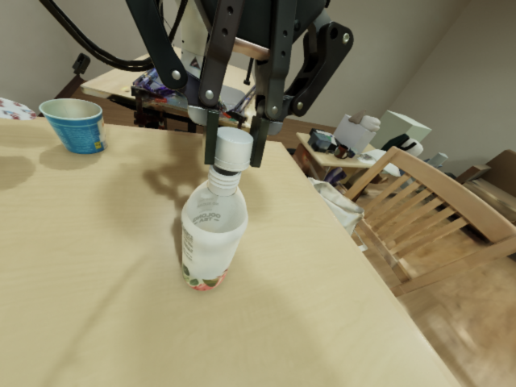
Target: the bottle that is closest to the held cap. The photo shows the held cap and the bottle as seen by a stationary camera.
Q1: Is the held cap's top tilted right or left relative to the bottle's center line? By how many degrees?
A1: Left, 1°
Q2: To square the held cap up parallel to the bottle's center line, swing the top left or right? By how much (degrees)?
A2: Right, 1°
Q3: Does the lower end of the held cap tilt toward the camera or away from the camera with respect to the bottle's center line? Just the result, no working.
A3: Toward
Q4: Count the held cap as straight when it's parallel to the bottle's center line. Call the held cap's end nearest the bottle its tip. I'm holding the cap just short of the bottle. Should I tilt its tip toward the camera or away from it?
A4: Away from the camera.
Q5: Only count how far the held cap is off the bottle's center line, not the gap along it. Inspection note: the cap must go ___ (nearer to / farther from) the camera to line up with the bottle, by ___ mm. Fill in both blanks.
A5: Nearer to, 6.8 mm
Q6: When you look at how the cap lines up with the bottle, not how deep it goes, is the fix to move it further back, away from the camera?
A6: No
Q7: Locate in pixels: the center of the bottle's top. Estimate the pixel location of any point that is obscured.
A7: (226,167)
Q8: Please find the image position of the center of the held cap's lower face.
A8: (229,160)
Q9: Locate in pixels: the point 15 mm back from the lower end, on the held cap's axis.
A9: (233,144)
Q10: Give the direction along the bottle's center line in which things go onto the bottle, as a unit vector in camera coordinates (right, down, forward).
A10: [-0.28, 0.70, 0.66]
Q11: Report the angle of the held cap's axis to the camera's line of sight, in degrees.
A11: 62°
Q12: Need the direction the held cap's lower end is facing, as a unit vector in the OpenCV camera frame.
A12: [-0.26, 0.77, 0.59]
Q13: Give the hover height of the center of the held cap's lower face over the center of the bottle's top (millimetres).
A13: 2.1 mm
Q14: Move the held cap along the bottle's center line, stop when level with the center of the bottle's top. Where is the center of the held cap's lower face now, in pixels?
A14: (229,163)
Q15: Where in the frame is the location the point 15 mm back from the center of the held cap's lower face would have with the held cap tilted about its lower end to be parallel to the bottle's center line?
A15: (233,145)
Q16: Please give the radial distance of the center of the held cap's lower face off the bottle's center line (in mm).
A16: 7.1 mm
